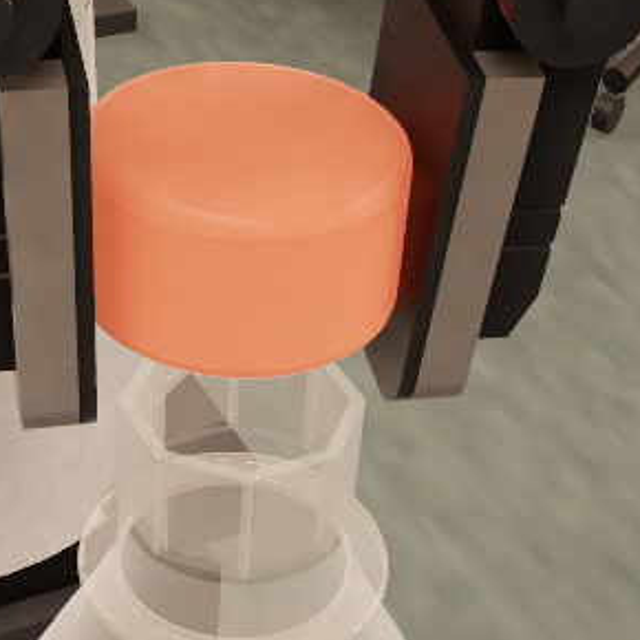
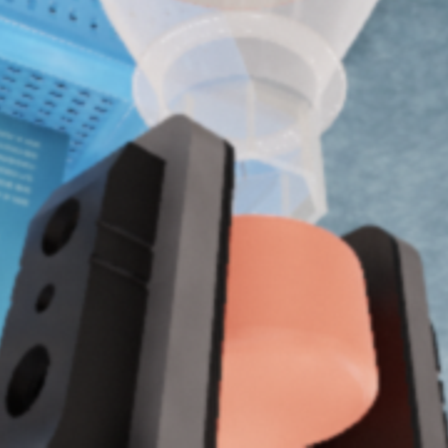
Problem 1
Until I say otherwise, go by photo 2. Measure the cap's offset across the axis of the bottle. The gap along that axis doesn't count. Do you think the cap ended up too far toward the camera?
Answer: Yes
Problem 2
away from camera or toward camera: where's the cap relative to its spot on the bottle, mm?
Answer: toward camera, 2 mm
